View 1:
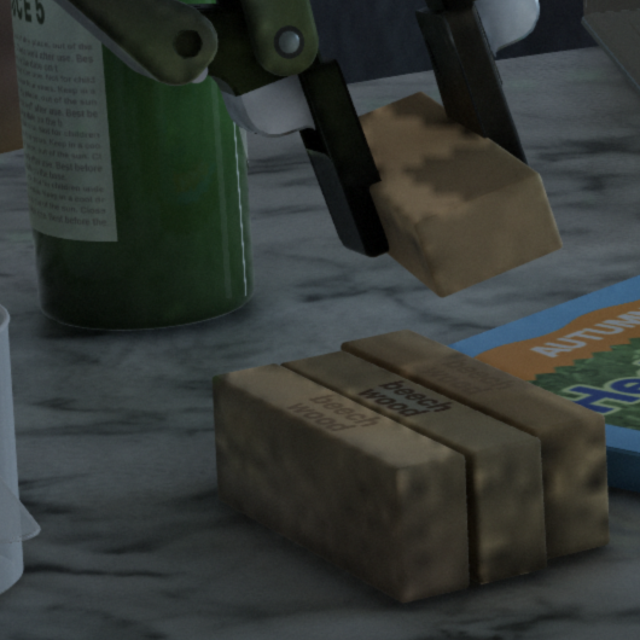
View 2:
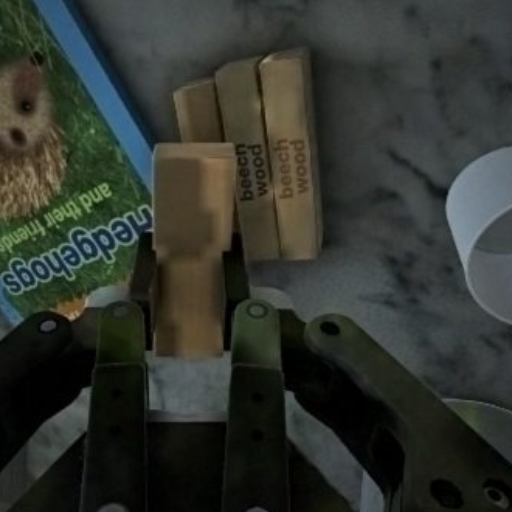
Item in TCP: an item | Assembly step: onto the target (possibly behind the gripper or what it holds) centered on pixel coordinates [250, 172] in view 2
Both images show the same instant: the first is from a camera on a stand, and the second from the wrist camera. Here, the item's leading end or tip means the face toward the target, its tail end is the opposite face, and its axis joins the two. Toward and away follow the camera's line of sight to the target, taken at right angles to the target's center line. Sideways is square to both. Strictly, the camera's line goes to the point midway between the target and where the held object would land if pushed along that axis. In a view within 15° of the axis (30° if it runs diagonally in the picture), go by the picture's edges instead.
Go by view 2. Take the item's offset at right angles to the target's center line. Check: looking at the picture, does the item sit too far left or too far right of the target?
Too far left
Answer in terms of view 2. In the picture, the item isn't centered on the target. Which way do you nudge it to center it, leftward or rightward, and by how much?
Rightward, 6 mm
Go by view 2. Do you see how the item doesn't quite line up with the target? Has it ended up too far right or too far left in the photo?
It's ended up too far left.
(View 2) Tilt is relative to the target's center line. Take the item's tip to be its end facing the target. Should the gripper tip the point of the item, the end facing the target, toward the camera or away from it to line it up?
Toward the camera
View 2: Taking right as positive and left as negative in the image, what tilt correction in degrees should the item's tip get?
14°
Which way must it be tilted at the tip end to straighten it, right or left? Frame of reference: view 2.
right
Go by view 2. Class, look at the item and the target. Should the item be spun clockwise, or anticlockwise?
anticlockwise
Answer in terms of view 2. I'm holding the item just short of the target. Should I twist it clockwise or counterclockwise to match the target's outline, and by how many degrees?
Counterclockwise, 13 degrees.
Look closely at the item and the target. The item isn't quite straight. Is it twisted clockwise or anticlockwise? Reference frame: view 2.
clockwise
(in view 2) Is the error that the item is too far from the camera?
Yes
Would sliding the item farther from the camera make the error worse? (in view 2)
Yes
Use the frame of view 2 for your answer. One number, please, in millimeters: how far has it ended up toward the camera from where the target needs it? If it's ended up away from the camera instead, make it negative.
-25 mm
